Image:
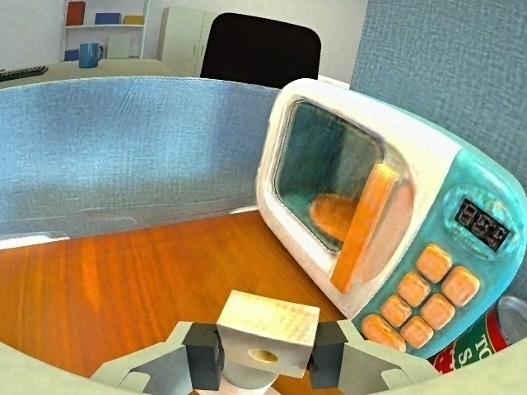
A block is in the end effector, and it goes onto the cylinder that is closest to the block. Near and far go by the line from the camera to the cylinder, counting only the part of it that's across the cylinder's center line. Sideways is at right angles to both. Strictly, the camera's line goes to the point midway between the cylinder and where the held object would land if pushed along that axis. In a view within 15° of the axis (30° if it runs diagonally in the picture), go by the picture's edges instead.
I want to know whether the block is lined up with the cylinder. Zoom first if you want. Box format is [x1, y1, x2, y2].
[160, 245, 310, 395]
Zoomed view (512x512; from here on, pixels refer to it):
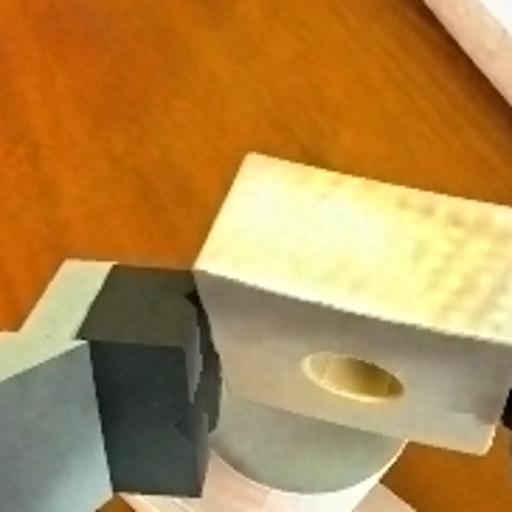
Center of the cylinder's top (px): [303, 389]
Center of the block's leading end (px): [370, 374]
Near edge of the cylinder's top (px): [250, 482]
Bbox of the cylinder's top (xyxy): [186, 291, 417, 496]
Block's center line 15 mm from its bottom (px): [372, 315]
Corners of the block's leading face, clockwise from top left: [268, 292], [510, 346], [486, 457], [225, 394]
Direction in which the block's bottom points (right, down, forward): [0.00, 0.85, 0.53]
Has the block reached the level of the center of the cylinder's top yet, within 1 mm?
No
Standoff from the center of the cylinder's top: 12.5 mm
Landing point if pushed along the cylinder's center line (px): [348, 411]
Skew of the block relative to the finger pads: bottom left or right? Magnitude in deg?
0°
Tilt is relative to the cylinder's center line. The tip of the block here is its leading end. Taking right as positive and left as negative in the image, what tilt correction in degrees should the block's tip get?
-11°
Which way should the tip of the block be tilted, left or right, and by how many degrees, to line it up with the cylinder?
Left, 11 degrees
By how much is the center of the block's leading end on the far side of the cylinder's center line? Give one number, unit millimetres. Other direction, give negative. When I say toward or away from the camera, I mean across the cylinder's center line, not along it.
-0.1
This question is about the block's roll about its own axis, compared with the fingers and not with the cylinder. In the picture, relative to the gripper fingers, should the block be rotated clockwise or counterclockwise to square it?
It should be rotated counterclockwise.
